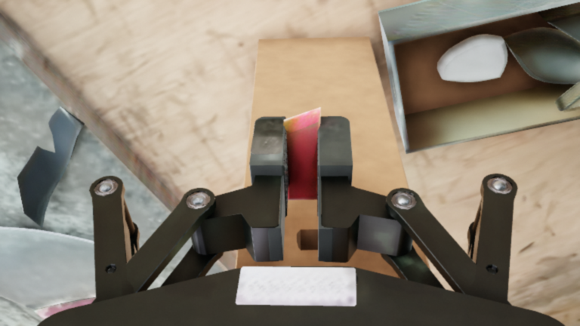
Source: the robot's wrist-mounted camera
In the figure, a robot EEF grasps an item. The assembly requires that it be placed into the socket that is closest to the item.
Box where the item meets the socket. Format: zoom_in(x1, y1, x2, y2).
zoom_in(170, 80, 400, 310)
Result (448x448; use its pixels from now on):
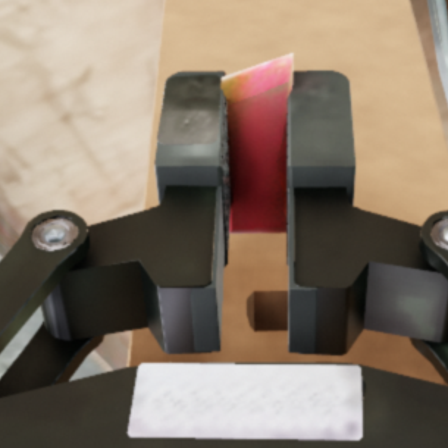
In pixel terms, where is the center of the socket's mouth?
(288, 310)
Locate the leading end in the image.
(259, 228)
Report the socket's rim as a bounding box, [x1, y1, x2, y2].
[246, 289, 333, 331]
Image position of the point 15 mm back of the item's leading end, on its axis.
(257, 140)
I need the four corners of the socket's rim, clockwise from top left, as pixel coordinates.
(246, 291), (329, 289), (333, 329), (246, 331)
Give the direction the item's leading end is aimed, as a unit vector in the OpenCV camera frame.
[0.03, 0.81, 0.59]
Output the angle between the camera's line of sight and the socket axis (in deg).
44
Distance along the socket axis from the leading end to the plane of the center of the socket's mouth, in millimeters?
11.7 mm
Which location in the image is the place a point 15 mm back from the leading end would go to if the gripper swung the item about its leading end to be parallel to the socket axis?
(257, 143)
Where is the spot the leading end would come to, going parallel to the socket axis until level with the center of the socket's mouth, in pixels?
(260, 288)
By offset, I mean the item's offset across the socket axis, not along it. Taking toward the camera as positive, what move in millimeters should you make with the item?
4.4 mm
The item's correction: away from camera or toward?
Toward the camera.
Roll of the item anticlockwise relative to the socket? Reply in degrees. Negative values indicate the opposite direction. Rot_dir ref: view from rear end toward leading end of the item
-2
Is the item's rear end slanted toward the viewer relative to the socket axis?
no
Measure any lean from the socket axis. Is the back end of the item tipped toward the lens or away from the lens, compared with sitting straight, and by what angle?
Away from the lens, 2°
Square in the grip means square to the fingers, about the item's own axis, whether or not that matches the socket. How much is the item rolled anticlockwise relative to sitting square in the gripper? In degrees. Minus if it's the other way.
0
